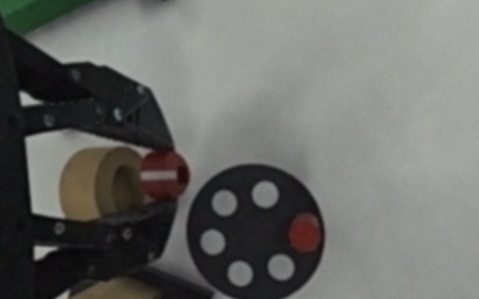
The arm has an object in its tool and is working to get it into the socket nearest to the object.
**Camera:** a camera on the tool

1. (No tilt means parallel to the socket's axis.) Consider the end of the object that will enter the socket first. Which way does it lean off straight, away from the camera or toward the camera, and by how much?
Away from the camera, 8°
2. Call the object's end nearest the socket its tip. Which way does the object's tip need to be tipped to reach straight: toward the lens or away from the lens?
Toward the lens, by 8°.
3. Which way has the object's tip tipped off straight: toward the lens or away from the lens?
Away from the lens, by 8°.
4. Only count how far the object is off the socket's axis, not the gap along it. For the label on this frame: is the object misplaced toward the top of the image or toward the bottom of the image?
Top
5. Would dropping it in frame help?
Yes
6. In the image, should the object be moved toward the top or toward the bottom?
Bottom
